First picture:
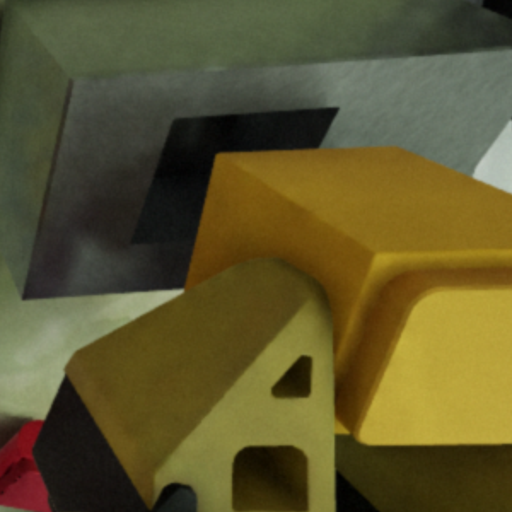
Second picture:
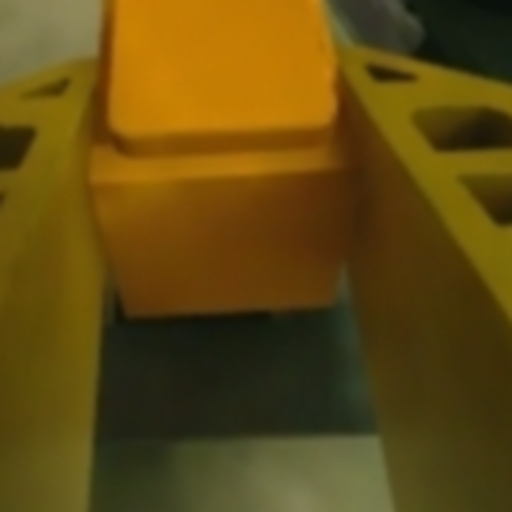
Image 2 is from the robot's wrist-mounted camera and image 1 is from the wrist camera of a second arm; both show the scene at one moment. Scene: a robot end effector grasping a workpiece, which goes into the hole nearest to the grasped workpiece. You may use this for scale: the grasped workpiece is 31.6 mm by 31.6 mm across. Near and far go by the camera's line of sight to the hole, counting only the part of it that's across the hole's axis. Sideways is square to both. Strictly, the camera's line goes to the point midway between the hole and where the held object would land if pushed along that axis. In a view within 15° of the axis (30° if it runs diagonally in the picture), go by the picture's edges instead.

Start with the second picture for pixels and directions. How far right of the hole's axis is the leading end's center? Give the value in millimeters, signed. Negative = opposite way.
4.1
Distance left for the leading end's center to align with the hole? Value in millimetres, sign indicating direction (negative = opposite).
4.1
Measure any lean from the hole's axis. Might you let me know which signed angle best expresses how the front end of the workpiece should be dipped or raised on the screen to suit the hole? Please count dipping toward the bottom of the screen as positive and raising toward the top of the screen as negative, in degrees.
-12.7°
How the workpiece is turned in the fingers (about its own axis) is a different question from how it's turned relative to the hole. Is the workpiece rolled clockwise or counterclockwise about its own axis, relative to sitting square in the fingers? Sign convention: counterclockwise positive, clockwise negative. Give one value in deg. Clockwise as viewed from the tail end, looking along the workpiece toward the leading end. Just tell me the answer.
0.8
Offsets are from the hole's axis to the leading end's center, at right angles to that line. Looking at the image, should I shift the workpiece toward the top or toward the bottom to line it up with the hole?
Shift it toward the top of the image.
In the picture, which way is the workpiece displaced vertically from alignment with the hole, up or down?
Down
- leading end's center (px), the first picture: (282, 226)
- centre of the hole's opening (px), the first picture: (227, 181)
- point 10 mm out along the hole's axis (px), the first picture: (255, 210)
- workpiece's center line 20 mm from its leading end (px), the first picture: (358, 279)
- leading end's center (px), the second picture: (221, 212)
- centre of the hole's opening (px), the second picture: (194, 223)
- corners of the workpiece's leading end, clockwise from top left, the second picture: (131, 137), (299, 127), (334, 307), (124, 318)
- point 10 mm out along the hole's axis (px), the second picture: (196, 207)
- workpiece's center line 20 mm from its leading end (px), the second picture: (219, 145)
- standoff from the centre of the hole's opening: 13.3 mm
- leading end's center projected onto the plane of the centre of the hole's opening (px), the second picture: (216, 232)
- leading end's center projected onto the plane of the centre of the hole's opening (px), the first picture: (242, 186)
